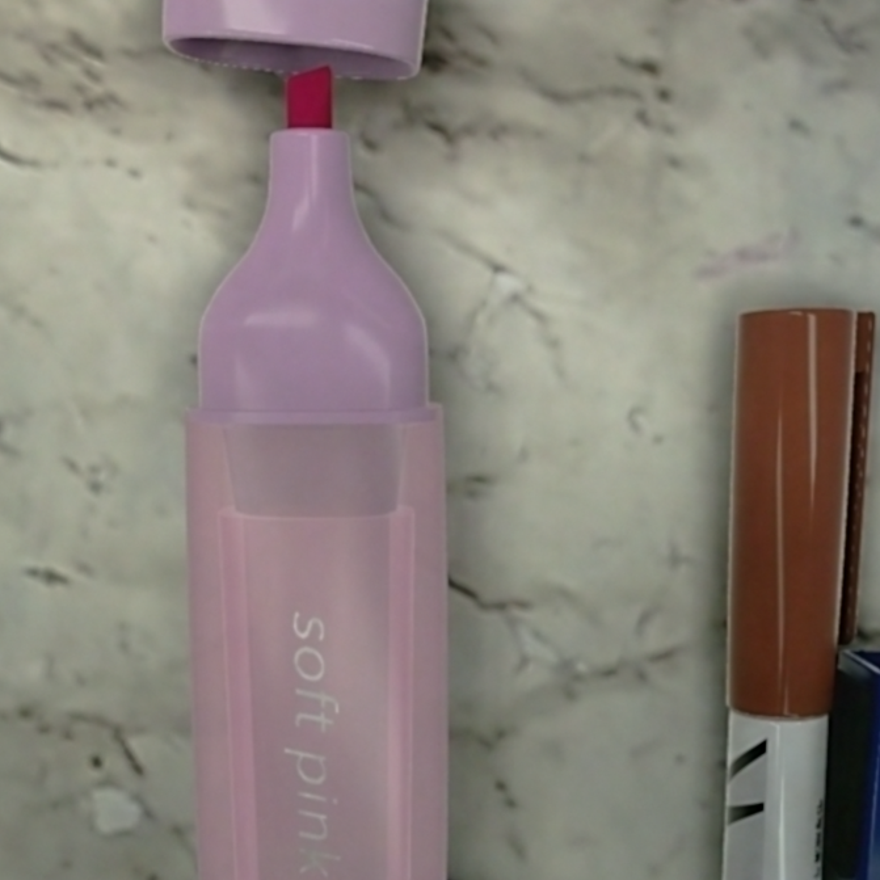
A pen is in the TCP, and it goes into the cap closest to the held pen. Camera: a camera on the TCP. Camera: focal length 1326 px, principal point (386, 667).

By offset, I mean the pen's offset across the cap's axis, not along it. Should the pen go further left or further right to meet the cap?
left
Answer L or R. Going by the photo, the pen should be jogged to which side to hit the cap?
L
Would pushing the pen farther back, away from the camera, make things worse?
No
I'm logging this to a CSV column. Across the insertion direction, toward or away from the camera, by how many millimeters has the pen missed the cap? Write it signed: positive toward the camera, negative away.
4.0
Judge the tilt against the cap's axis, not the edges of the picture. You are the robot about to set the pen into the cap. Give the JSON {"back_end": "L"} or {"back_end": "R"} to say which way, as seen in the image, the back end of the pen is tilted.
{"back_end": "R"}
